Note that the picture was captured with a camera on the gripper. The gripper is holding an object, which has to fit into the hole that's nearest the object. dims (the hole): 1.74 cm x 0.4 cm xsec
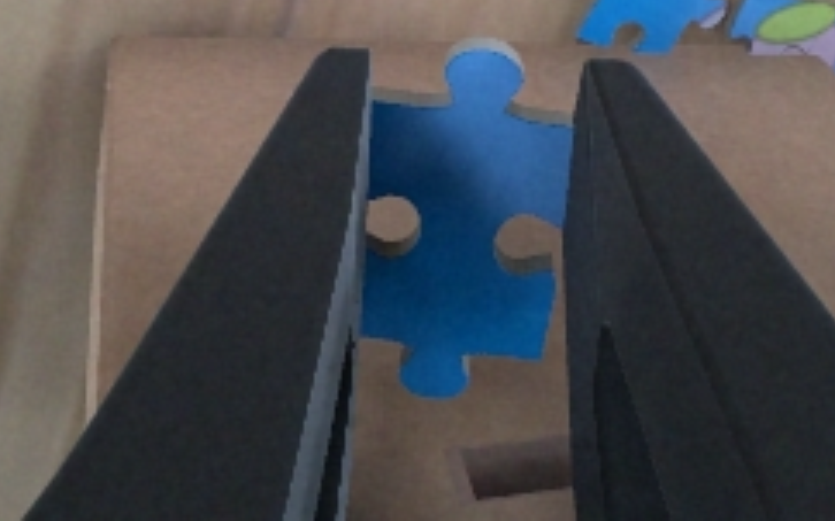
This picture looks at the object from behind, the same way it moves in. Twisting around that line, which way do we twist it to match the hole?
Counterclockwise.

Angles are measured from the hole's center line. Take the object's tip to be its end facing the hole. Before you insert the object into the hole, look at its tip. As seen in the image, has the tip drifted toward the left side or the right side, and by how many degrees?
The right side, 3 degrees

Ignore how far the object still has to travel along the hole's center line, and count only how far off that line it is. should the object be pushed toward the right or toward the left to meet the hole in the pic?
toward the right

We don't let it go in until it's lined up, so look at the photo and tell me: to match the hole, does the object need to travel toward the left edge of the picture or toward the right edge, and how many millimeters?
Toward the right edge, 11.6 mm
